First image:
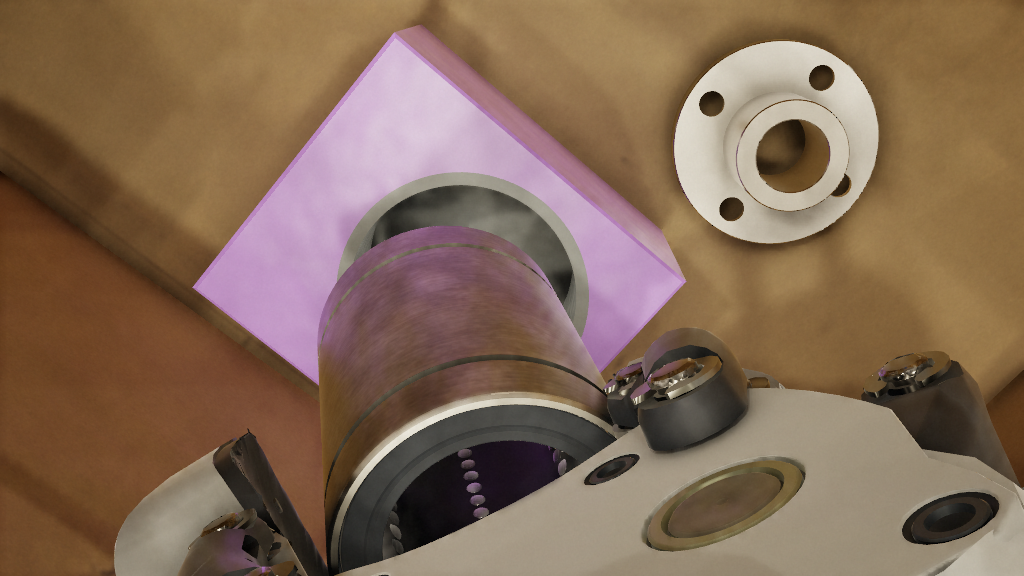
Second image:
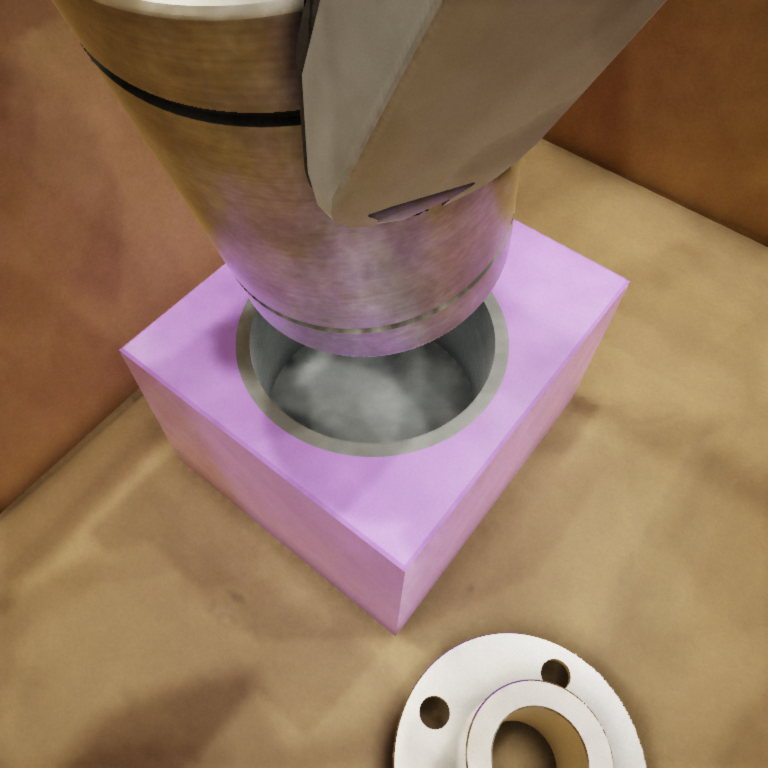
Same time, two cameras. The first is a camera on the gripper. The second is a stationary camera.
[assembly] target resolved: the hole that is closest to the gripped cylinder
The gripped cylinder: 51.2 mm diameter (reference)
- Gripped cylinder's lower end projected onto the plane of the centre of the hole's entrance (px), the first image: (453, 299)
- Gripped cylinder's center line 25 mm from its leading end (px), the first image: (458, 397)
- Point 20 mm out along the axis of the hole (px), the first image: (455, 323)
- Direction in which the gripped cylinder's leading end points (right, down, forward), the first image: [-0.19, -0.40, 0.90]
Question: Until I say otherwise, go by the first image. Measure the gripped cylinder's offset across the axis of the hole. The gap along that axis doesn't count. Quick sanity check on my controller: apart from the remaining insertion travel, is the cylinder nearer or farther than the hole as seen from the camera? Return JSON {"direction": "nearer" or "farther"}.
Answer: {"direction": "farther"}
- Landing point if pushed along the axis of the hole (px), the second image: (370, 325)
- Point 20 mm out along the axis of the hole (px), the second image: (373, 272)
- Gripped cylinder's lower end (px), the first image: (441, 339)
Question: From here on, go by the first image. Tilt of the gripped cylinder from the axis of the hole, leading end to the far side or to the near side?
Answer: Near side
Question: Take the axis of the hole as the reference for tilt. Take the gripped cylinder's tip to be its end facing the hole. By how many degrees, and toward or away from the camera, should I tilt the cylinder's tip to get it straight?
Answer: 4.3 degrees, away from the camera.
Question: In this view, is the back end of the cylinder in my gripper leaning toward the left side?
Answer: No
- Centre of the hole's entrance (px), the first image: (462, 297)
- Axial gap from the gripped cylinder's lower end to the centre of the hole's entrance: 29.5 mm
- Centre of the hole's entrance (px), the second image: (372, 333)
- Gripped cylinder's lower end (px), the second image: (370, 229)
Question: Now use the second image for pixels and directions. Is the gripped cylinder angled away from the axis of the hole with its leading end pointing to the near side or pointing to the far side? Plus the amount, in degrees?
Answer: 12.7° to the far side
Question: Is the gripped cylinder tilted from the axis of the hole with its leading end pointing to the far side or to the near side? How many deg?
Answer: 12.7° to the far side
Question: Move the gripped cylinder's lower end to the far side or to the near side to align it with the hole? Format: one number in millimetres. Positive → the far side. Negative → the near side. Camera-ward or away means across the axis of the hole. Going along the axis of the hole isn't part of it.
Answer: -2.2
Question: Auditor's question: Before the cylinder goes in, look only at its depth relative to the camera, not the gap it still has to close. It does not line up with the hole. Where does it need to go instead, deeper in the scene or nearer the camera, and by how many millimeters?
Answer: Nearer the camera, 2.2 mm
